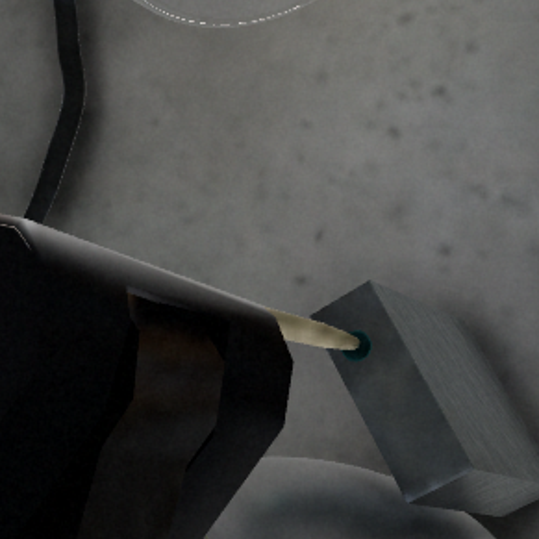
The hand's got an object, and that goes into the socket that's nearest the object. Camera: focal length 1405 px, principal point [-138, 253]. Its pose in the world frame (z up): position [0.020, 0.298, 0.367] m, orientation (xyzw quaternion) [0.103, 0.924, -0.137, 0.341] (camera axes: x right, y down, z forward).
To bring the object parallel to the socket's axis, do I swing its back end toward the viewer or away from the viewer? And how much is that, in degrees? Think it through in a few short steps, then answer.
If it were straight, the object would be seen about 24° from end-on
It's seen about 29° from end-on
Its back end leans 29 - 24 = 5° away from the viewer, so its leading end points toward the viewer
Answer: 5° toward

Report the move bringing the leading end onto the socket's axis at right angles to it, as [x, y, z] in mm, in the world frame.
[0.3, 0.4, 0.0]

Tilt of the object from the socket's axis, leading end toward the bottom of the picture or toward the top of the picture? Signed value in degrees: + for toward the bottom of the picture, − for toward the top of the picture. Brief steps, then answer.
Leading end at [356, 343]
20 mm back along its center line: [309, 332]
If it were straight, that would be at [318, 330]
The difference has a component of 4.0 px toward the bottom of the picture
At about 4.71 px/mm, that's 4.0 / 4.71 = 0.8 mm
Its back end leans asin(0.8 / 20) = 2° that way, so its leading end points toward the top of the picture
Answer: -2

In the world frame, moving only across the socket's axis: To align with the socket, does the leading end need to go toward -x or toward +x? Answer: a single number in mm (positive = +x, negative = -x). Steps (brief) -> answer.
Move toward the bottom of the picture ≈ 0.5 mm, along [0.54, 0.84, 0.00]
Move away from the viewer ≈ 0.1 mm, along [0.84, -0.54, 0.00]
x: 0.5 × 0.54 + 0.1 × 0.84 = 0.4 mm
Answer: 0.4

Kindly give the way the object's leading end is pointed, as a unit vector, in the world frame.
[-0.09, 0.01, -1.00]

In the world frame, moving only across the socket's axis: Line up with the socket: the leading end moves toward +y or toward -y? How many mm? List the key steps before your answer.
Move toward the bottom of the picture ≈ 0.5 mm, along [0.54, 0.84, 0.00]
Move away from the viewer ≈ 0.1 mm, along [0.84, -0.54, 0.00]
y: 0.5 × 0.84 + 0.1 × -0.54 = 0.4 mm
Answer: 0.4 mm +y
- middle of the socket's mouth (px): [356, 346]
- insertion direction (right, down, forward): [0.66, 0.18, 0.73]
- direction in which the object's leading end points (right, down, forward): [0.73, 0.16, 0.67]

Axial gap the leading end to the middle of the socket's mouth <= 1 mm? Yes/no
yes
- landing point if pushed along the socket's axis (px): [357, 344]
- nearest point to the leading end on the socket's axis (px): [354, 345]
